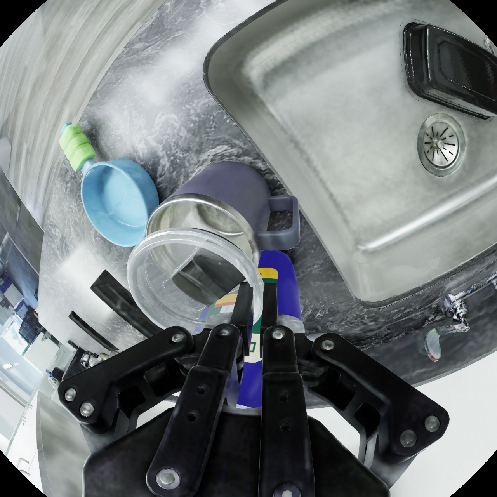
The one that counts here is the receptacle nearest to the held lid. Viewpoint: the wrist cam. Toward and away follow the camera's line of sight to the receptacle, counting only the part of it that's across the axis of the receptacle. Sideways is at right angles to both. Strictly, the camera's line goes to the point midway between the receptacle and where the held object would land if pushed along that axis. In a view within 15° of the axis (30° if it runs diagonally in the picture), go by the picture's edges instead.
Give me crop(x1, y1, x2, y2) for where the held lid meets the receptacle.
crop(110, 140, 370, 400)
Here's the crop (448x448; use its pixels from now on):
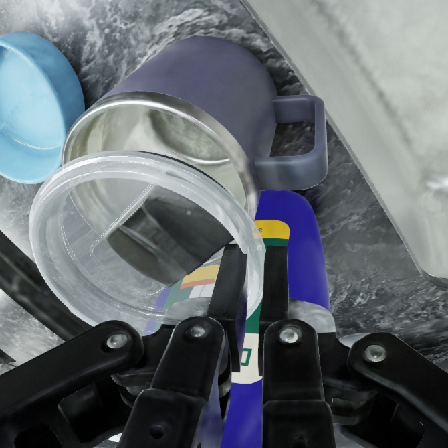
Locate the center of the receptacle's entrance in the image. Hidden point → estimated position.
(149, 197)
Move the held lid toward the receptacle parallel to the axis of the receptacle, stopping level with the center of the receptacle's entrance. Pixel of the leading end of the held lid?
(169, 205)
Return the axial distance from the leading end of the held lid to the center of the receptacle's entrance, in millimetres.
22
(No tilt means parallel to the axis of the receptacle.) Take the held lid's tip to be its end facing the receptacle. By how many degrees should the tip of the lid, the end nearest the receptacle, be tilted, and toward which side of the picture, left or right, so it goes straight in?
3° to the right
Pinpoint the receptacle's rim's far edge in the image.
(123, 249)
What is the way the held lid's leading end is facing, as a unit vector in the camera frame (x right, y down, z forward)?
[0.07, -0.51, 0.86]
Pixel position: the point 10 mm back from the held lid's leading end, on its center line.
(144, 259)
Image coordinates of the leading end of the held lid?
(150, 242)
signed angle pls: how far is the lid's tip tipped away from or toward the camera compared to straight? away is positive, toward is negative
+9°
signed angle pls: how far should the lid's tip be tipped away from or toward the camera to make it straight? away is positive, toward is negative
-9°
